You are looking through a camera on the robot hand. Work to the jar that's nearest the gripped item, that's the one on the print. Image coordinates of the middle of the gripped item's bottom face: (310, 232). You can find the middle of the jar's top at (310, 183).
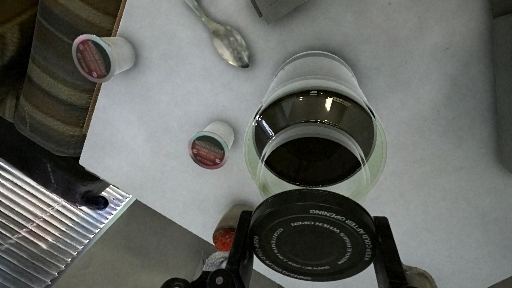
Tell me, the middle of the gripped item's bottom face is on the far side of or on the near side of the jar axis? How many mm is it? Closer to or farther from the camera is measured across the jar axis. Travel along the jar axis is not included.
Far side, 25 mm
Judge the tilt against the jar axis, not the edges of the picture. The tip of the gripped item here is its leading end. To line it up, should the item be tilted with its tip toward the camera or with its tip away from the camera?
Tilt it 8° with its tip away from the camera.
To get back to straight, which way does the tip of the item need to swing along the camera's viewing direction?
Away from the camera
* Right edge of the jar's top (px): (370, 186)
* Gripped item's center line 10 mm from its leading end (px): (310, 248)
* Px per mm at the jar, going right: 1.9
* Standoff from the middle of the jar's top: 10 mm
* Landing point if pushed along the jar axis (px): (310, 219)
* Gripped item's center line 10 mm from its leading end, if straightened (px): (310, 246)
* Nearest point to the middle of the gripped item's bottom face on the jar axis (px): (310, 195)
